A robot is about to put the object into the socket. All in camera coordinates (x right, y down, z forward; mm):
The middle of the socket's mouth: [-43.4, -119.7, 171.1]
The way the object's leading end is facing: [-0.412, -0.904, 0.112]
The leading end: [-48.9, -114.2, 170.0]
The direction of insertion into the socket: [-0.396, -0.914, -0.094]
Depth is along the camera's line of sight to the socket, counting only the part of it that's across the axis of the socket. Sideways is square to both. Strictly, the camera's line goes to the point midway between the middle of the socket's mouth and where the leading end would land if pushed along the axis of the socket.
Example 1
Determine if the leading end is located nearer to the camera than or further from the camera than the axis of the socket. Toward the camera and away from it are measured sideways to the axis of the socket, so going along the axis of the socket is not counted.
nearer
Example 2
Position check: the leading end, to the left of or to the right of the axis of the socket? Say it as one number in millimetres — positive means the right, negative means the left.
-7.2
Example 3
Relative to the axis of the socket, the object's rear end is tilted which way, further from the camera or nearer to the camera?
nearer
